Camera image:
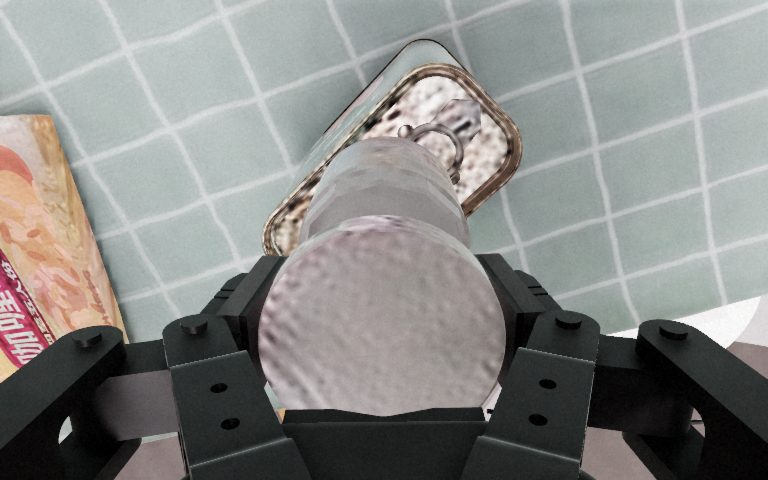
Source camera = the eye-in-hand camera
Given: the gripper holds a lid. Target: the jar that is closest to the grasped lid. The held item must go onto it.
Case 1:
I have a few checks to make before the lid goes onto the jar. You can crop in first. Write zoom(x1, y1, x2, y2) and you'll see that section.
zoom(180, 40, 620, 480)
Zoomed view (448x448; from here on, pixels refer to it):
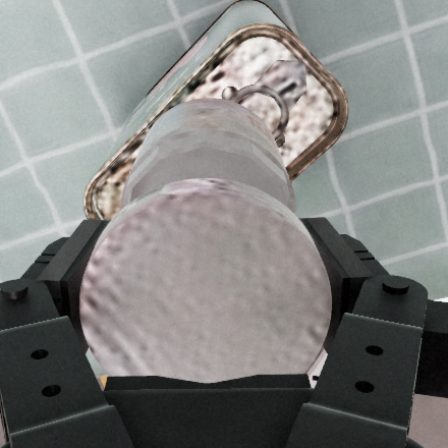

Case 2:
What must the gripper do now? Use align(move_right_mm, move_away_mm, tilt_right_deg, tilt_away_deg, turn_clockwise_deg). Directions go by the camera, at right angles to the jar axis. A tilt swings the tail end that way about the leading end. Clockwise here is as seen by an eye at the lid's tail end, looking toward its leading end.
align(0.0, -2.1, -1, 6, 0)

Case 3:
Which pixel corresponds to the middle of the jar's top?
(207, 226)

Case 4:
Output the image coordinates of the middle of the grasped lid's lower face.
(205, 289)

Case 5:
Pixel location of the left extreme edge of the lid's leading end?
(87, 287)

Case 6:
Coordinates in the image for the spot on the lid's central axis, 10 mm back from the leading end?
(205, 311)

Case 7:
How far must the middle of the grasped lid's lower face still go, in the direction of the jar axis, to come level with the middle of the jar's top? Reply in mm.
27.5 mm

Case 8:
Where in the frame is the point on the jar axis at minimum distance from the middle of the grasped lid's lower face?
(205, 282)

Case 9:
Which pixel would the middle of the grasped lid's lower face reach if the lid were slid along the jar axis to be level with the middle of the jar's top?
(207, 233)

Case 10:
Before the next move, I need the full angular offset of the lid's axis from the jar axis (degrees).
5.8
